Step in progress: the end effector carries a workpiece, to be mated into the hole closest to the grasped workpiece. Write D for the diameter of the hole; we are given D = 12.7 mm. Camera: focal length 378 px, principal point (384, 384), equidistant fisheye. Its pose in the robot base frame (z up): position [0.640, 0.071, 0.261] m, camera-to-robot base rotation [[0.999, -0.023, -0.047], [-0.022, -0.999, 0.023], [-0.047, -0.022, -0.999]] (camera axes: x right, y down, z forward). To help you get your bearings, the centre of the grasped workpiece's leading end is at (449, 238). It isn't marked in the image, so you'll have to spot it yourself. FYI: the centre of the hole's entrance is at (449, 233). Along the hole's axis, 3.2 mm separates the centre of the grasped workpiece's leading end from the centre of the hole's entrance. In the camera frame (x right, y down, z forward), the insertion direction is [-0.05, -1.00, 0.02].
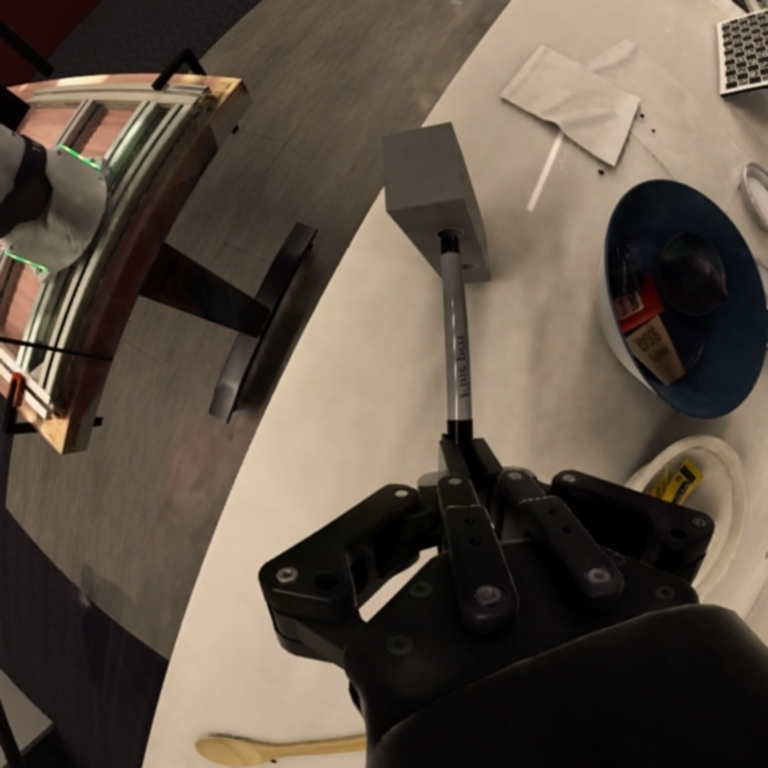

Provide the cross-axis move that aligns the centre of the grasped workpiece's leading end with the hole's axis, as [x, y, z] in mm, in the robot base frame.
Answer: [0.6, 0.0, -2.2]
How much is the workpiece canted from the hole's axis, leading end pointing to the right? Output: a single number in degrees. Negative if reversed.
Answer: 1
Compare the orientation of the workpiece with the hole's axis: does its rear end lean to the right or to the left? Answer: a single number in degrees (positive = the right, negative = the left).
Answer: -1
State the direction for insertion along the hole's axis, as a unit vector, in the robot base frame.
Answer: [-0.02, 1.00, 0.00]
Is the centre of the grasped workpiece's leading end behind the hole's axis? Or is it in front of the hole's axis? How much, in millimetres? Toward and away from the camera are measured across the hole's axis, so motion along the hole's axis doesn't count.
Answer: in front, 2 mm
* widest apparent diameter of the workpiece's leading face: 18 px
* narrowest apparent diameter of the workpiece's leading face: 7 px
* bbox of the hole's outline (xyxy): [436, 228, 462, 238]
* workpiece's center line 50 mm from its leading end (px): (456, 339)
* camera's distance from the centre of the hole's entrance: 19.0 cm
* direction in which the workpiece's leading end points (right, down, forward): [-0.03, -1.00, 0.03]
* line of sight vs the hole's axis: 66 degrees
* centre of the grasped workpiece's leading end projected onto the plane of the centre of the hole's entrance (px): (448, 232)
